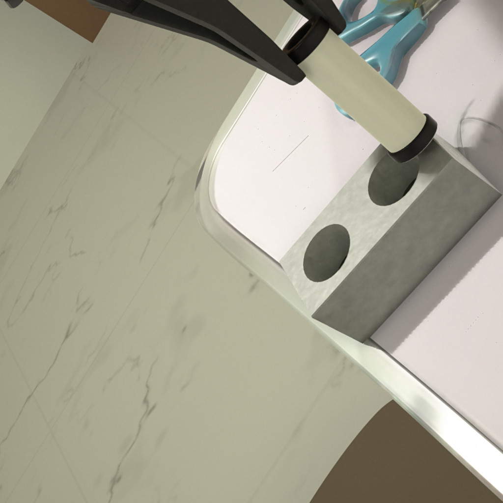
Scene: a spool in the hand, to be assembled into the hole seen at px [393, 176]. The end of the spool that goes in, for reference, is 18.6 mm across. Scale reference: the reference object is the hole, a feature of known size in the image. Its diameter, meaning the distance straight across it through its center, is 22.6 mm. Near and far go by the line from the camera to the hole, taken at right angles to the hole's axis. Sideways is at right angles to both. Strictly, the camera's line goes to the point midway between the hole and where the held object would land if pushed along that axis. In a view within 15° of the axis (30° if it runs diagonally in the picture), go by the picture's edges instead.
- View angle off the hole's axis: 50°
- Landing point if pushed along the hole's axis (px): (427, 150)
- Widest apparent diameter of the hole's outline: 66 px
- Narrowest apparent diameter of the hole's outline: 42 px
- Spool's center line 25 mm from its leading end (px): (365, 93)
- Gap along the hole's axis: 5.4 mm
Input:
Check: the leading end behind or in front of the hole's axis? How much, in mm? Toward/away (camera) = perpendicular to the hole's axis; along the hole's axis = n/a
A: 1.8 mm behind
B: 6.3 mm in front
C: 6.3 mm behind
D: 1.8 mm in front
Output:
B
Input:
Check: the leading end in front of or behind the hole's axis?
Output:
In front
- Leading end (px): (417, 142)
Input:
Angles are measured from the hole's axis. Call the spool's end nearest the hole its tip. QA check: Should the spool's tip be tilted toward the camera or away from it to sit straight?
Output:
The tip should be tilted 19° away from the camera.
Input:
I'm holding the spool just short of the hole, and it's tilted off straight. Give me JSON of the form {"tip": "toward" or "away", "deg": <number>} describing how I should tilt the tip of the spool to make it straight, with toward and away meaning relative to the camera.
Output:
{"tip": "away", "deg": 19}
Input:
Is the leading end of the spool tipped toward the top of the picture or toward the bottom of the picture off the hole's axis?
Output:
Down
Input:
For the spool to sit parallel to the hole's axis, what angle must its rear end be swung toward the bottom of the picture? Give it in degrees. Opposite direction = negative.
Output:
+7
